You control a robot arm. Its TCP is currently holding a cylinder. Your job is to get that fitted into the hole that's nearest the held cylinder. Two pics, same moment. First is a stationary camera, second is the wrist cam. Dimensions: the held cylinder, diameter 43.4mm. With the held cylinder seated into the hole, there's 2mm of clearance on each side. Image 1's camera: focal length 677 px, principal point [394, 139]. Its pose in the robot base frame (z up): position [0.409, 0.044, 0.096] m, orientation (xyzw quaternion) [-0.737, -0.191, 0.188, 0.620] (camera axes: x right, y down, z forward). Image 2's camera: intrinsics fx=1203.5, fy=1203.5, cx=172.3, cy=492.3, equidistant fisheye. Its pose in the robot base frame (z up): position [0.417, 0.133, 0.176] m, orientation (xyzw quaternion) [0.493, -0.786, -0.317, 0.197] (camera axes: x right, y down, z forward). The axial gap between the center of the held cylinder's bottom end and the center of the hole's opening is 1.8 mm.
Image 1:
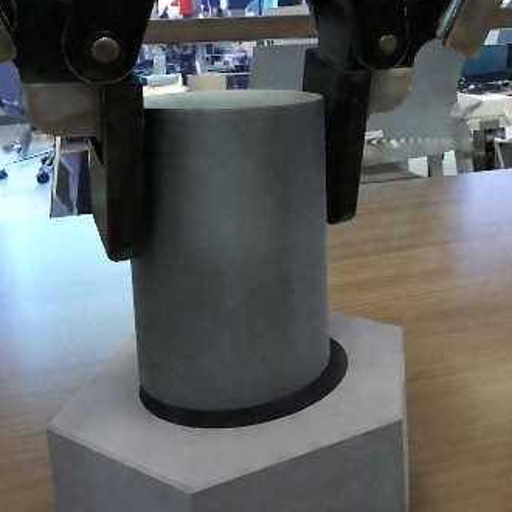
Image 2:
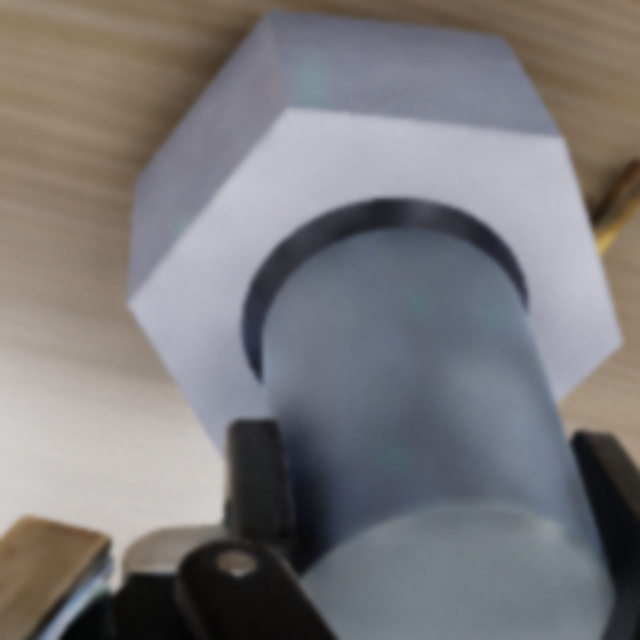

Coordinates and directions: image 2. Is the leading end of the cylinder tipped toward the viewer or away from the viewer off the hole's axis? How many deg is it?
Away, 1 deg
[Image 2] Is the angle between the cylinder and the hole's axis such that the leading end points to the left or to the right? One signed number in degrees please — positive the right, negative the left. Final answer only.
1
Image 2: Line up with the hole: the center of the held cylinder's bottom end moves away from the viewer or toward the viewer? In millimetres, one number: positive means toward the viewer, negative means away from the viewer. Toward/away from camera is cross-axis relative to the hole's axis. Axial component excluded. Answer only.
2.6
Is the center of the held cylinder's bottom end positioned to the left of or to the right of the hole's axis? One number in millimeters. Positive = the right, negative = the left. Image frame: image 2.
0.6
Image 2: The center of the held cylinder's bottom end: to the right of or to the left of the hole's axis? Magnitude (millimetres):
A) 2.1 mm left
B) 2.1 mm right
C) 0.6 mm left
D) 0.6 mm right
D
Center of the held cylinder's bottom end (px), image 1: [237, 360]
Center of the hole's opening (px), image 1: [246, 369]
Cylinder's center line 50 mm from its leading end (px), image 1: [227, 151]
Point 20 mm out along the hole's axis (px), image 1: [240, 288]
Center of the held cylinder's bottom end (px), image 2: [395, 341]
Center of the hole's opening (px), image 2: [386, 323]
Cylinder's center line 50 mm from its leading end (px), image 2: [435, 564]
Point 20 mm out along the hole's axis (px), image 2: [404, 402]
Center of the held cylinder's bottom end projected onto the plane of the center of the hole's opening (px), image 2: [393, 335]
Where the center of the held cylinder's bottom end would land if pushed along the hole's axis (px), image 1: [237, 367]
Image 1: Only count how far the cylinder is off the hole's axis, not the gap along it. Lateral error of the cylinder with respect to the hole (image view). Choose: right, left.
Left
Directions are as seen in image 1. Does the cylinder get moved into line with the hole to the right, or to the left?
right
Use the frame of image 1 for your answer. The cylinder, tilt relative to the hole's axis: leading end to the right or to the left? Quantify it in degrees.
Left, 2 deg
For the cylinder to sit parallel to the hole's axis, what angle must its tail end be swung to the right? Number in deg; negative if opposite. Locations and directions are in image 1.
-2
